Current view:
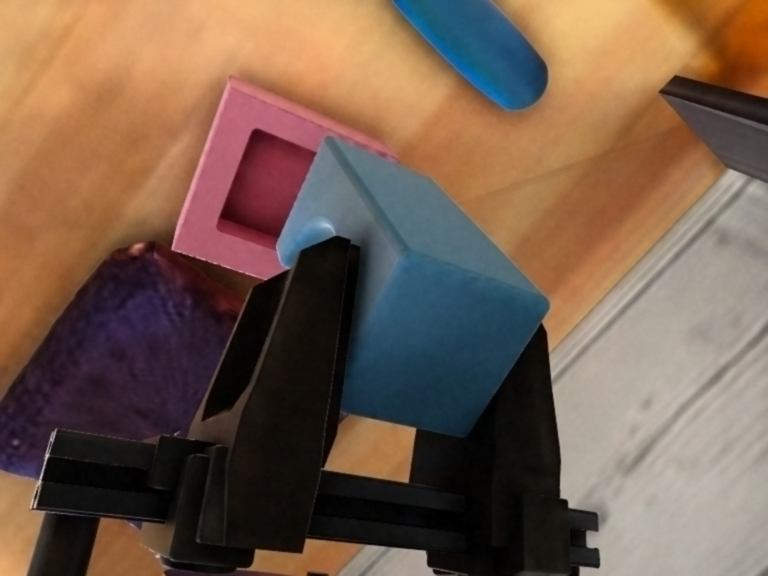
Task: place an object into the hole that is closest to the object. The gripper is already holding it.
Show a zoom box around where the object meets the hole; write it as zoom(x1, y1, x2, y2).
zoom(140, 0, 580, 440)
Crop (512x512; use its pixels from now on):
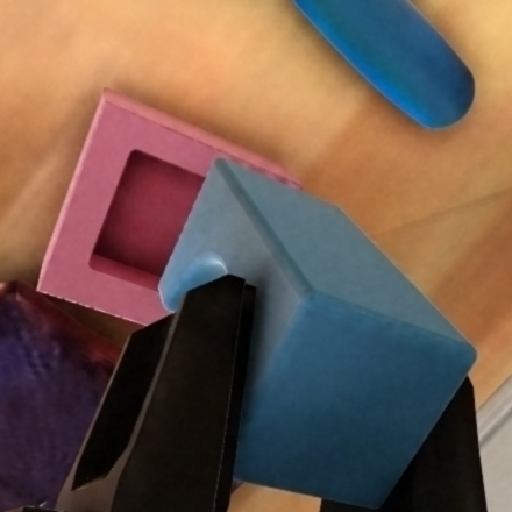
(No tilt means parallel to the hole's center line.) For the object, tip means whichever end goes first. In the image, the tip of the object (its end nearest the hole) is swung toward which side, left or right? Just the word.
left
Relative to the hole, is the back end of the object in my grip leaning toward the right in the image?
Yes
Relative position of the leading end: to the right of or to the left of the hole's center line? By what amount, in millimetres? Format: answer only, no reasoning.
16 mm right
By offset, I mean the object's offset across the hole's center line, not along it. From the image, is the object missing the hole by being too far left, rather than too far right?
No
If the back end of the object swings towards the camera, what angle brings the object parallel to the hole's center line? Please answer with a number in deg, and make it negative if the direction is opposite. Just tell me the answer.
5
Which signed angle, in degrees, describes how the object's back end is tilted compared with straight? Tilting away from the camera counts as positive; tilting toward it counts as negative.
+5°
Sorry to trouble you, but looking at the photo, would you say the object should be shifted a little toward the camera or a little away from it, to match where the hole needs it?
away
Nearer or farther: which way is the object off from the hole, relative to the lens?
Nearer
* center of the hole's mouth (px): x=169, y=231
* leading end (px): x=249, y=246
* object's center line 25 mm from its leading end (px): x=281, y=301
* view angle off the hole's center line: 18°
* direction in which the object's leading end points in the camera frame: [-0.27, -0.49, 0.83]
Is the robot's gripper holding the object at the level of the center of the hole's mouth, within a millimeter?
no
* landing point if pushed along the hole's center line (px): x=220, y=191
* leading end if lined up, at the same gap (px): x=185, y=296
